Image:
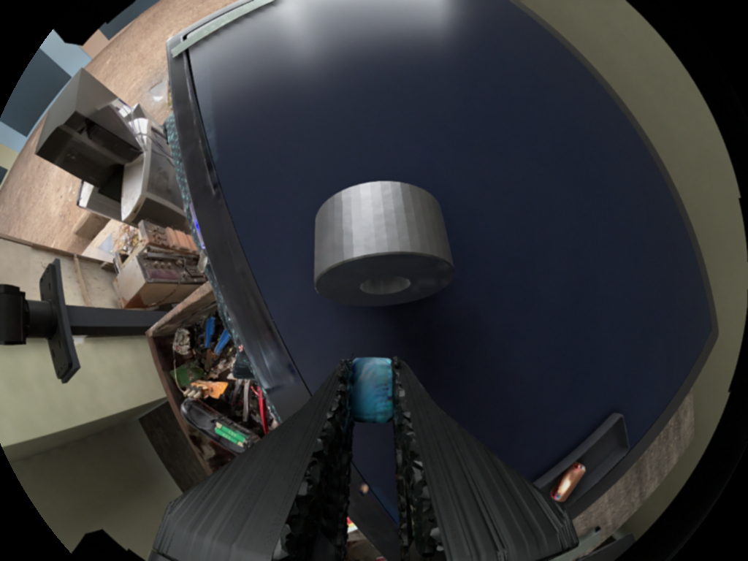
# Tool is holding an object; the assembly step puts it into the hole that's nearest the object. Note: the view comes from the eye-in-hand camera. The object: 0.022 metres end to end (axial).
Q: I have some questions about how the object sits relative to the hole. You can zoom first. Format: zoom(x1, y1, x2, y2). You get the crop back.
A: zoom(240, 150, 520, 430)
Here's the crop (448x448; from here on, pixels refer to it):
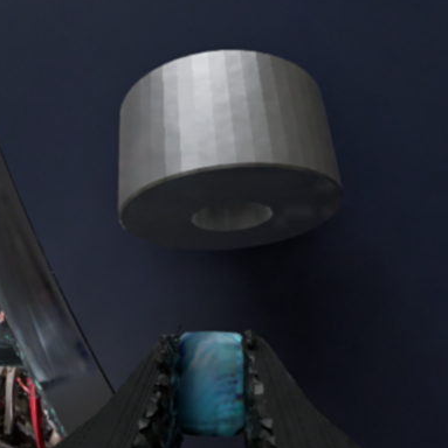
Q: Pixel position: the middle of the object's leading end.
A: (212, 334)
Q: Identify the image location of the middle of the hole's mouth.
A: (232, 217)
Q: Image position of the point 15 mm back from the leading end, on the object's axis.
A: (211, 402)
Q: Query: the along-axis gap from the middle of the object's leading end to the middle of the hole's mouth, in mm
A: 30.0 mm
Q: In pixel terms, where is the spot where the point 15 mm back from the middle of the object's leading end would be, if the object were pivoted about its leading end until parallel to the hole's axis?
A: (217, 402)
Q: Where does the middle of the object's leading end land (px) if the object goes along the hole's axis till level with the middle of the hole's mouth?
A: (202, 208)
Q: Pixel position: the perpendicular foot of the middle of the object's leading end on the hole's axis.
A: (243, 335)
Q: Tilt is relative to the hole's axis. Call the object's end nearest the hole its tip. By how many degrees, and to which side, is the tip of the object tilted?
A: 5° to the right
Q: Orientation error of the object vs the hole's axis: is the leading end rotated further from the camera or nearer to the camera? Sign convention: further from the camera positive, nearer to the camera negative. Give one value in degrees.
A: 0
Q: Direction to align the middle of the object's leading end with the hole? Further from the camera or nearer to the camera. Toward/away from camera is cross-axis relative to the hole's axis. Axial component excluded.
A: Further
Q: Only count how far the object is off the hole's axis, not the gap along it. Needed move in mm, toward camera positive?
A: -7.9 mm
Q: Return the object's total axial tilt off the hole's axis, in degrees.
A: 5°
